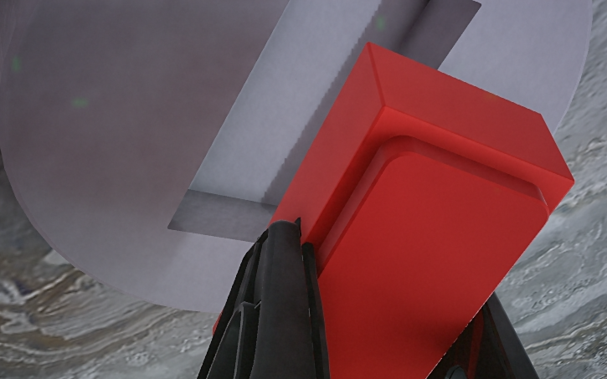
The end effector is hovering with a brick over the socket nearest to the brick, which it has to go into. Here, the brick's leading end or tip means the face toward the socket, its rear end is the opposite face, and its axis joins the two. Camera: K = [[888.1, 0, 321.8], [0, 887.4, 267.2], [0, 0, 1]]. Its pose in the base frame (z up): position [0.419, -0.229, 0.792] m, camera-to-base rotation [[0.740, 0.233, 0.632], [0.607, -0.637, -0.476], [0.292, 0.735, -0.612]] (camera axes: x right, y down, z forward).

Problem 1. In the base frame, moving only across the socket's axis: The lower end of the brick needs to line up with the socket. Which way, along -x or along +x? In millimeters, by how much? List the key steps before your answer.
Move right ≈ 0.1 mm, along [0.54, 0.84, 0.00]
Move to the far side ≈ 1.7 mm, along [0.84, -0.54, 0.00]
x: 0.1 × 0.54 + 1.7 × 0.84 = 1.5 mm
=> +x, 1.5 mm
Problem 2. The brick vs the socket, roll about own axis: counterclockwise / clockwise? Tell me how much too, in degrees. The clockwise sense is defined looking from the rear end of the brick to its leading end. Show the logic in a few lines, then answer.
Across its leading end, its midline runs from [280, 201] to [441, 256]
Matched to the socket, that would run from [281, 198] to [439, 258]
So it's rolled about 2° counterclockwise
=> Counterclockwise, 2°
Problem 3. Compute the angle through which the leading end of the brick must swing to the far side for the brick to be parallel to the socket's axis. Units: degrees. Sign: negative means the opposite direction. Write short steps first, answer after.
If it were straight, the brick would be seen about 51° from end-on
It's seen about 38° from end-on
Its rear end leans 51 - 38 = 13° to the near side, so its leading end points to the far side
=> -13
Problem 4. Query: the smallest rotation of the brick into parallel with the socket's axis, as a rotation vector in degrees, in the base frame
[0, 16, 0]
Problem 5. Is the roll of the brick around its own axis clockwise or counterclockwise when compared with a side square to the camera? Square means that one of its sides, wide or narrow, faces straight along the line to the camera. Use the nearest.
Clockwise
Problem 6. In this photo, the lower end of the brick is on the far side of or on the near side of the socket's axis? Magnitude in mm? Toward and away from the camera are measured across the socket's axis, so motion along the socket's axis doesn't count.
Near side, 1.7 mm
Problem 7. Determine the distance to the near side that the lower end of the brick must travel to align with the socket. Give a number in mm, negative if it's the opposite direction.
-1.7
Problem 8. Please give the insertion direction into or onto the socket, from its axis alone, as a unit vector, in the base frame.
[0.00, 0.00, -1.00]
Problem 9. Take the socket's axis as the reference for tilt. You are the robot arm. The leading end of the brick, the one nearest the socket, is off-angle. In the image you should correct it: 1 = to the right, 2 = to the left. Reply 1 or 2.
2
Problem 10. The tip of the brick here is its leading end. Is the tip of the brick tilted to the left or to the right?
The tip is tilted to the right.
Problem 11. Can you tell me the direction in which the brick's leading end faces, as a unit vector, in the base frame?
[0.28, 0.00, -0.96]
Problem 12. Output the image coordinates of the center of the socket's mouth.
[315, 122]
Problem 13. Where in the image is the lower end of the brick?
[363, 229]
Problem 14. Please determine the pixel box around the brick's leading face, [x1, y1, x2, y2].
[211, 40, 542, 370]
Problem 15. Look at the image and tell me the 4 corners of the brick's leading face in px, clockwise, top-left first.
[367, 40], [542, 113], [361, 370], [211, 328]
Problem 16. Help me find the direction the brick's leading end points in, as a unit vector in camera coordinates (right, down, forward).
[-0.07, -0.64, 0.76]
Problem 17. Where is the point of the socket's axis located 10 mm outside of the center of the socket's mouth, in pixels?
[330, 155]
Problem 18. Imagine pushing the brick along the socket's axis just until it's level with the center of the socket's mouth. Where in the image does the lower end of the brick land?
[312, 117]
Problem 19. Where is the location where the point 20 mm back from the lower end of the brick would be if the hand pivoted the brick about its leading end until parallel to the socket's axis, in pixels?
[403, 317]
